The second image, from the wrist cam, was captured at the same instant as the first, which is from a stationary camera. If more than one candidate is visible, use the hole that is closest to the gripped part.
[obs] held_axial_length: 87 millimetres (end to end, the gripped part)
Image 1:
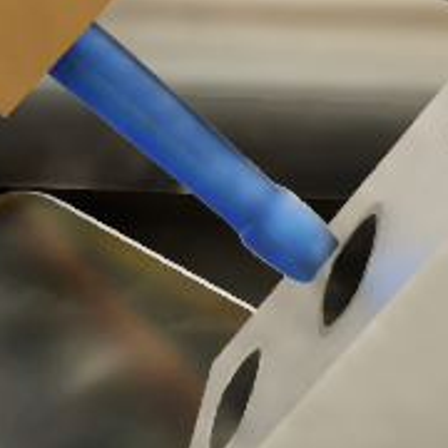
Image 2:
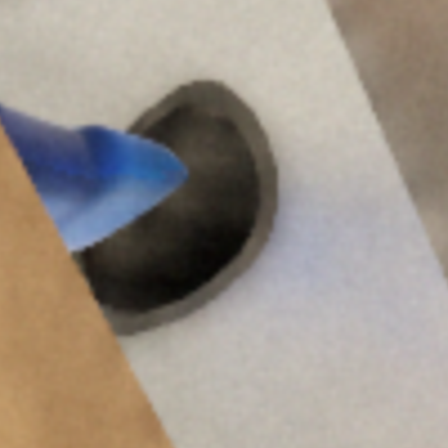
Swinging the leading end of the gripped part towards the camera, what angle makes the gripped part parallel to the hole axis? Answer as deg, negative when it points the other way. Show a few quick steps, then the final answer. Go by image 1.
If it were straight, the gripped part would be seen about 76° from end-on
It's seen about 78° from end-on
Its rear end leans 78 - 76 = 2° farther from the camera, so its leading end points closer to the camera
So: -2
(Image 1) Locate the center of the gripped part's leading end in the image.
(328, 267)
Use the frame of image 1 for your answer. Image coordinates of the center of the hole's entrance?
(347, 271)
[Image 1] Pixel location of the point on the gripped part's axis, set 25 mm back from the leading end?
(124, 96)
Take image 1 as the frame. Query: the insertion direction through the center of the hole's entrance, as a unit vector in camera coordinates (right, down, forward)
[0.85, 0.45, 0.28]
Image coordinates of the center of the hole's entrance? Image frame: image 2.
(164, 211)
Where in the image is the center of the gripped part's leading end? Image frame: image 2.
(135, 203)
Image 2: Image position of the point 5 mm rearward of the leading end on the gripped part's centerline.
(84, 193)
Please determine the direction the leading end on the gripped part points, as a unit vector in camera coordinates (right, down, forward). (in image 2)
[0.60, 0.22, 0.77]
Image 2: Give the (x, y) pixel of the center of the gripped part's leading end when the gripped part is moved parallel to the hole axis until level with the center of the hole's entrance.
(158, 208)
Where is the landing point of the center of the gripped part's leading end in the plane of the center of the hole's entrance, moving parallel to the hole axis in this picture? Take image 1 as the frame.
(345, 276)
